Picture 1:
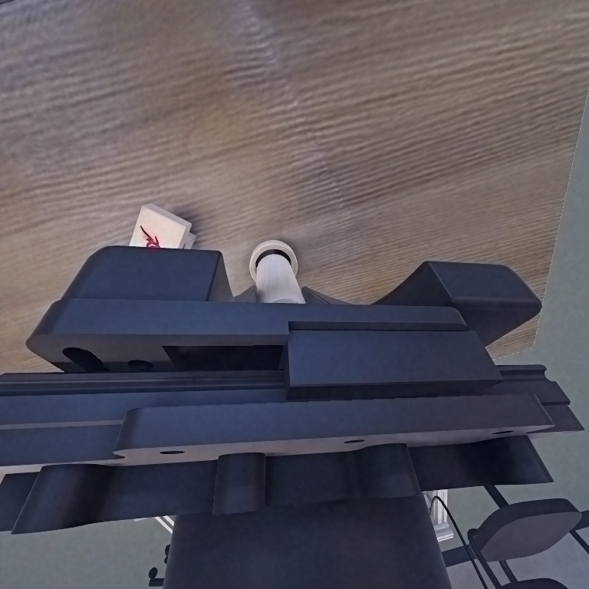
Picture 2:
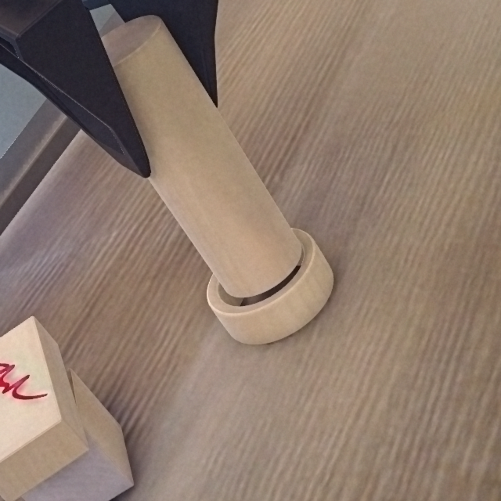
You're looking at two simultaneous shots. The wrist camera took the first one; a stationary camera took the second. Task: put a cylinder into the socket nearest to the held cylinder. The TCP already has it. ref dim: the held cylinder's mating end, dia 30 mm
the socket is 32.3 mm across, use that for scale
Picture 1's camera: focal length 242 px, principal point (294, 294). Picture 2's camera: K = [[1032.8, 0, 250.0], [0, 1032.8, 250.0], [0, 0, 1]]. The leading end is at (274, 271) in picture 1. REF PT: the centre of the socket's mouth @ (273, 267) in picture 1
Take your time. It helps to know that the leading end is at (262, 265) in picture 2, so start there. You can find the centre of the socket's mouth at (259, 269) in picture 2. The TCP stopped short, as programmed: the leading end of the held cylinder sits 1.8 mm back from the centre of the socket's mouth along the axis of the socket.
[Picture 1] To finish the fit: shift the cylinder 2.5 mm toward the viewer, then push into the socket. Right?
Yes. It's already straight, so go ahead.
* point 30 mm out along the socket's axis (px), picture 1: (275, 280)
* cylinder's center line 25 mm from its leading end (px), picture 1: (275, 281)
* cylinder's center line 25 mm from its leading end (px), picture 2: (226, 211)
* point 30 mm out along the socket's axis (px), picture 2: (216, 204)
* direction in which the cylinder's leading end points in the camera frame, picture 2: [0.47, 0.72, 0.51]
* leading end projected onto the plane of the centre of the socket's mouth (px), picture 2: (264, 269)
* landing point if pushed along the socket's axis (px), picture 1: (274, 270)

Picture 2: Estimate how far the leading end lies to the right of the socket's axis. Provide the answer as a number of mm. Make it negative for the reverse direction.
1.5

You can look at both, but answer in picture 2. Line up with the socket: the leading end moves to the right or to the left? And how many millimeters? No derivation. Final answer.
1.5 mm left

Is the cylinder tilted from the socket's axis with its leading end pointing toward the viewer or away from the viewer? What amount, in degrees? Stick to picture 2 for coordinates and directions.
1.1 degrees toward
